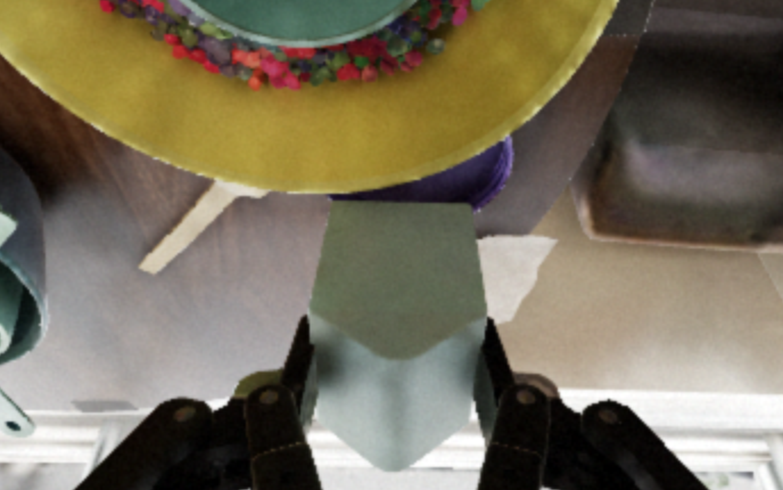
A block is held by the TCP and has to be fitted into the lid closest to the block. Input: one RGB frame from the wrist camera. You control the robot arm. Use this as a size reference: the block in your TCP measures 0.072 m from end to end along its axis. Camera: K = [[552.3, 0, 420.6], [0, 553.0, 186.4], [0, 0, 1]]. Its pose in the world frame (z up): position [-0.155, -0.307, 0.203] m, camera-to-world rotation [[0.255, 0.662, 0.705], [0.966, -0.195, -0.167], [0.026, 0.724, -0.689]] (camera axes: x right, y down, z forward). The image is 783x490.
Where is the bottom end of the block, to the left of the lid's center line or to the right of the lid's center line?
Left
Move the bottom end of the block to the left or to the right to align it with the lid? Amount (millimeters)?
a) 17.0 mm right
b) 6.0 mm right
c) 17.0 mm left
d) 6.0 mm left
b
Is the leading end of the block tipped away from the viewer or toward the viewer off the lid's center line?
Away
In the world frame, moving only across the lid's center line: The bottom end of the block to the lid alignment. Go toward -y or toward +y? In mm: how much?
+y, 3.4 mm
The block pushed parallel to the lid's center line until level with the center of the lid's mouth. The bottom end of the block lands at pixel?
(399, 153)
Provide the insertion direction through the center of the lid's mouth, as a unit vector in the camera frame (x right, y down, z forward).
[-0.03, -0.72, 0.69]
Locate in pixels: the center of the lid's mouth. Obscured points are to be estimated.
(412, 166)
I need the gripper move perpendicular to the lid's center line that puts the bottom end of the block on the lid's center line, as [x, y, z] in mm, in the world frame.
[10.1, 3.4, 0.0]
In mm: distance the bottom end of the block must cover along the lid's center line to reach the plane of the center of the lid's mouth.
57.9 mm
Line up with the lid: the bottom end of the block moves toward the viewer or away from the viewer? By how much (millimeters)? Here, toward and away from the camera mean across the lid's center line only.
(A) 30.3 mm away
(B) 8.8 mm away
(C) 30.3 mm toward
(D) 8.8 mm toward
B
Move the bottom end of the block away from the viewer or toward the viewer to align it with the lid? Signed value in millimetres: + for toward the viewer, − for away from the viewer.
-8.8
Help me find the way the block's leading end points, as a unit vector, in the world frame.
[0.23, -0.05, -0.97]
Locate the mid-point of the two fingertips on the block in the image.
(396, 335)
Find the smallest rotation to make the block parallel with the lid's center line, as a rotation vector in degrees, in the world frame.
[3, 13, 0]
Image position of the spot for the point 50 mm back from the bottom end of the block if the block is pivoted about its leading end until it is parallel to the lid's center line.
(399, 380)
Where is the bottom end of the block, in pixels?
(399, 255)
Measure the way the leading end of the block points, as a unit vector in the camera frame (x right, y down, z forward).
[-0.02, -0.54, 0.84]
